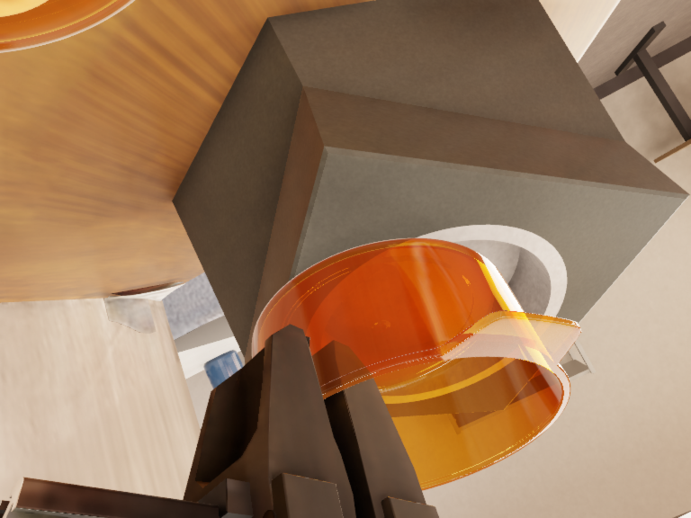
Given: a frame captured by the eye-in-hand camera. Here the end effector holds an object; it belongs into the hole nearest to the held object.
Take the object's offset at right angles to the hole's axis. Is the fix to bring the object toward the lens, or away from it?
Away from the lens, 20 mm.

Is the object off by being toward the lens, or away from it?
Toward the lens, 20 mm.

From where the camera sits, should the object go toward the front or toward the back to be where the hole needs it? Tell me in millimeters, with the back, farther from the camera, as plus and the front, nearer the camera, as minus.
+20 mm

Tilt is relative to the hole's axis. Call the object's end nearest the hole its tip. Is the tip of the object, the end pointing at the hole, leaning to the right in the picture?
Yes

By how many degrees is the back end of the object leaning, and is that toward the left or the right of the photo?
2°, toward the left.

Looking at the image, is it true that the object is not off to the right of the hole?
Yes

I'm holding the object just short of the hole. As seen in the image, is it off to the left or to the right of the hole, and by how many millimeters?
To the left, 17 mm

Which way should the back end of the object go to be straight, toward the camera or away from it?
Toward the camera, by 2°.

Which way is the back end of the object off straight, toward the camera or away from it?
Away from the camera, by 2°.
